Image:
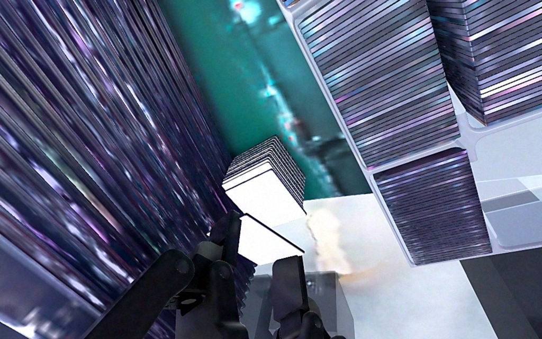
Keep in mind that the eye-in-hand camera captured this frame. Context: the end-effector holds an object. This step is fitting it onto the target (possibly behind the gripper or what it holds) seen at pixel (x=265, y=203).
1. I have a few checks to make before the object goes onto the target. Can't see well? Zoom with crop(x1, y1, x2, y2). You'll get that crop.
crop(150, 140, 310, 300)
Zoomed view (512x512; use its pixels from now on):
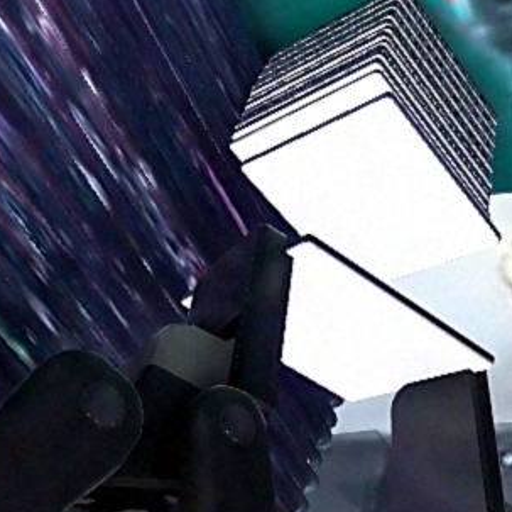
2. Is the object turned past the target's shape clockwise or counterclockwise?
counterclockwise
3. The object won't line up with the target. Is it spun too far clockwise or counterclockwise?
It's spun 10° too far counterclockwise.
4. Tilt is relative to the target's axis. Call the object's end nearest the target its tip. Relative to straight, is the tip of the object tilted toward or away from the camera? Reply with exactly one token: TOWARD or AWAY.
TOWARD
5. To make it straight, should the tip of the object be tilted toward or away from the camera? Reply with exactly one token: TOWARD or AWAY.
AWAY
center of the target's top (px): [369, 205]
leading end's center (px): [334, 323]
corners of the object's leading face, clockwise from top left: [183, 293], [310, 230], [497, 356], [352, 392]
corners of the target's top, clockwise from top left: [236, 166], [389, 93], [504, 243], [353, 295]
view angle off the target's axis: 44 degrees
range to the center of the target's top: 18.8 cm
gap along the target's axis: 35.5 mm
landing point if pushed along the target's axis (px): [371, 205]
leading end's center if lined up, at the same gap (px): [332, 323]
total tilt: 12 degrees
